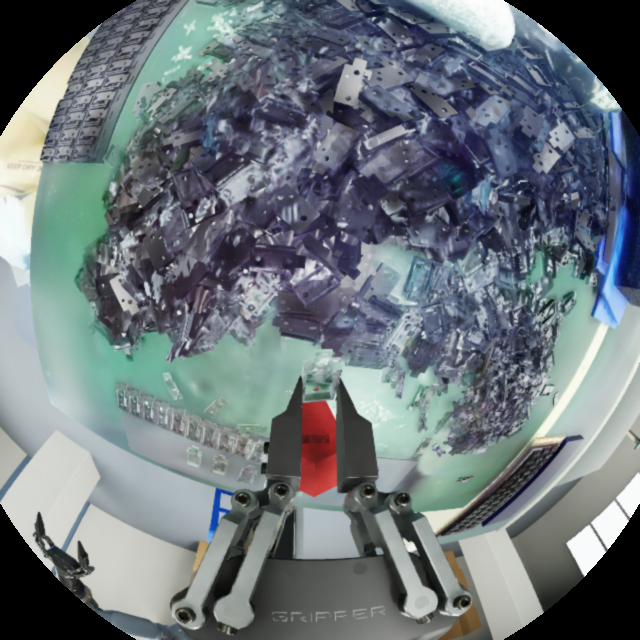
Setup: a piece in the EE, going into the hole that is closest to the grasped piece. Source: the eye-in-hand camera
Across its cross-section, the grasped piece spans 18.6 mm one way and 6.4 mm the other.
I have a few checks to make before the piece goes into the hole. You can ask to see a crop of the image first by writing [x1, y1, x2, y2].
[210, 310, 390, 490]
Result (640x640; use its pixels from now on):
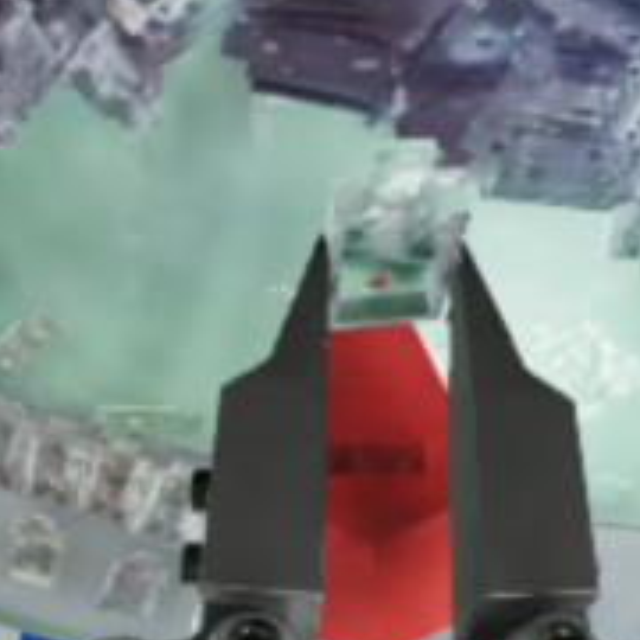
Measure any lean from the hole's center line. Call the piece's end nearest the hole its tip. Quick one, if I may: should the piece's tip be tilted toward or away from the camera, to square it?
Toward
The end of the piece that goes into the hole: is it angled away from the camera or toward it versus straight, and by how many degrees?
Away from the camera, 21°
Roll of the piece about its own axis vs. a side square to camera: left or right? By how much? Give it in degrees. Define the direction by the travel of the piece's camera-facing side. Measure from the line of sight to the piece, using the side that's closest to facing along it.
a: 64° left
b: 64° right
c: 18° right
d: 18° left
c
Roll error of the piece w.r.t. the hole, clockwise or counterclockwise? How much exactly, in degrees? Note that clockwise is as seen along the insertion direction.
Counterclockwise, 9°
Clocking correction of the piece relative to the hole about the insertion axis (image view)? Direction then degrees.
CW 9 deg
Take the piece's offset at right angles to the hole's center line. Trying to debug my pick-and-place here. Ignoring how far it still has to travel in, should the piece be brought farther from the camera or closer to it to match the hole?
Closer
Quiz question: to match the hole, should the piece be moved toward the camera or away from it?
Toward it
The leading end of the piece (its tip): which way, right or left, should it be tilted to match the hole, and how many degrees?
Right, 5°
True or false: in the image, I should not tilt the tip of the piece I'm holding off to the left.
True
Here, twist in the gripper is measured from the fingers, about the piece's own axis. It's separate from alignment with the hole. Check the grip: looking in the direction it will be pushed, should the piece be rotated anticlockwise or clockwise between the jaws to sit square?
It should be rotated clockwise between the jaws.
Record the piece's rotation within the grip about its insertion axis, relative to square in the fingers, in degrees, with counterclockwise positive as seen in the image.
+10°
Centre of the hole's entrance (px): (370, 458)
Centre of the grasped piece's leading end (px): (379, 308)
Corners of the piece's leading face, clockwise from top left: (319, 296), (431, 286), (439, 319), (324, 330)
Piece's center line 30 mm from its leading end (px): (400, 195)
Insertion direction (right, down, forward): [-0.03, 0.94, 0.35]
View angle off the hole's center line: 43°
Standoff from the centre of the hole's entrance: 32.6 mm
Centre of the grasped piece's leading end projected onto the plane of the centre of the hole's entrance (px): (375, 446)
